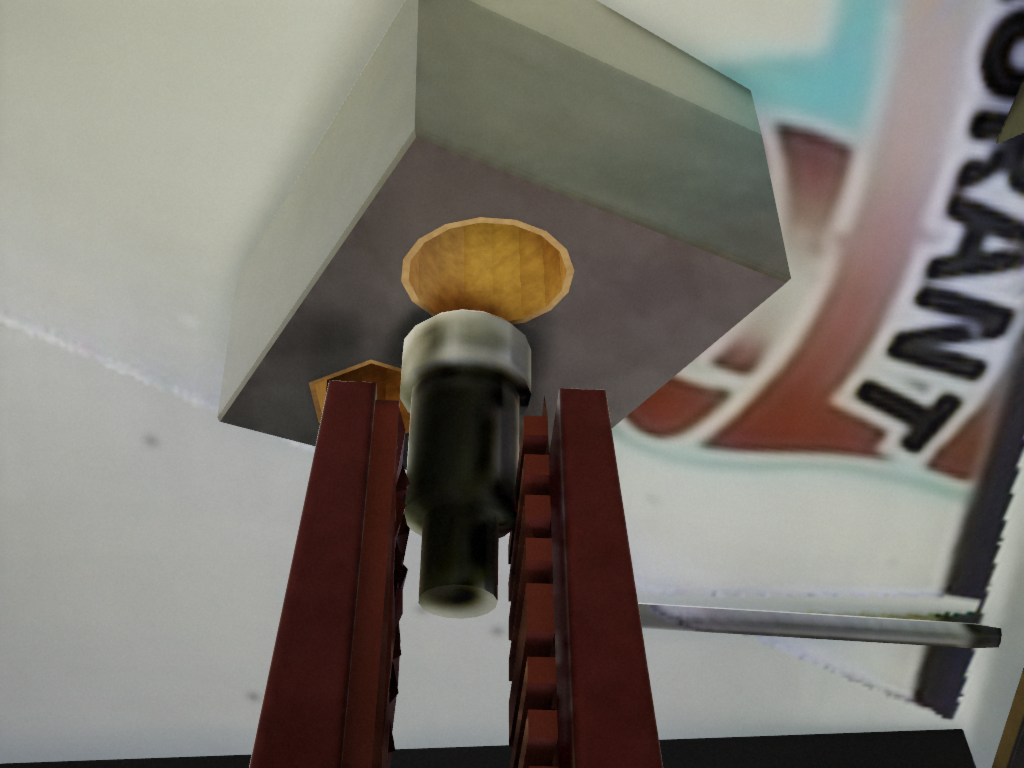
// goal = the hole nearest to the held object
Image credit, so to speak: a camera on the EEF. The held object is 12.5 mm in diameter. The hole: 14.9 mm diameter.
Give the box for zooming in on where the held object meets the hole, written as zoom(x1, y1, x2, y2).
zoom(170, 130, 720, 680)
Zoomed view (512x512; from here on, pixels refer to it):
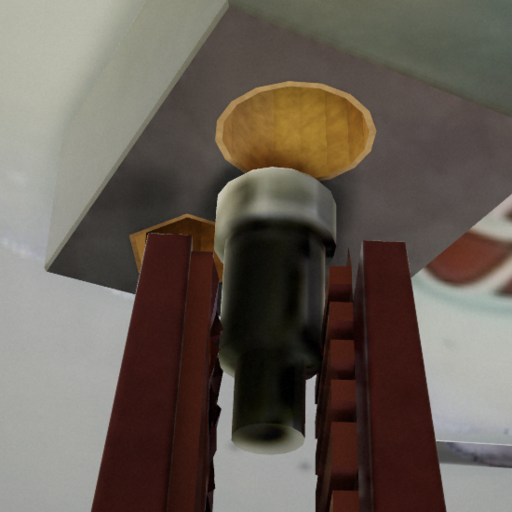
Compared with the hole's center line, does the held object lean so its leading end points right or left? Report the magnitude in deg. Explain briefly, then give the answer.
Leading end at [276, 198]
20 mm back along its center line: [270, 364]
If it were straight, that would be at [277, 366]
The difference has a component of 6.6 px left
At about 10.42 px/mm, that's 6.6 / 10.42 = 0.6 mm
Its rear end leans asin(0.6 / 20) = 2° that way, so its leading end points right
=> Right, 2°
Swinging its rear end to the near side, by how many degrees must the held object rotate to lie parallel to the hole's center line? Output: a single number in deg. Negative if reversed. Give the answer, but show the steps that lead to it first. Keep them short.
Leading end at [276, 198]
20 mm back along its center line: [270, 364]
If it were straight, that would be at [277, 366]
The difference has a component of 2.3 px to the near side
At about 4.84 px/mm, that's 2.3 / 4.84 = 0.5 mm
Its rear end leans asin(0.5 / 20) = 1° that way, so its leading end points to the far side
=> -1
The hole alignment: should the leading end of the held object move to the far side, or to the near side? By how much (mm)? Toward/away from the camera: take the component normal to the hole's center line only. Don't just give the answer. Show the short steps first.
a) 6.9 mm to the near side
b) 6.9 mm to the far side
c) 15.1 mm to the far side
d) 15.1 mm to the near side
Leading end at [276, 198], hole at [295, 135]
Gap along the axis ≈ 2.9 mm
Pushed straight in, it lands at [276, 177]
Its miss has a component of 41.0 px to the far side
Scale that way ≈ 5.9 px/mm
Offset = 41.0 / 5.9 = 6.9 mm
=> a
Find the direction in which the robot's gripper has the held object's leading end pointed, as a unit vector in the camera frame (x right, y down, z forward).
[0.01, -0.81, 0.58]
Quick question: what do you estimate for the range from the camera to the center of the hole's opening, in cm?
11.3 cm
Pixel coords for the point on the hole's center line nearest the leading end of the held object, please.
[295, 157]
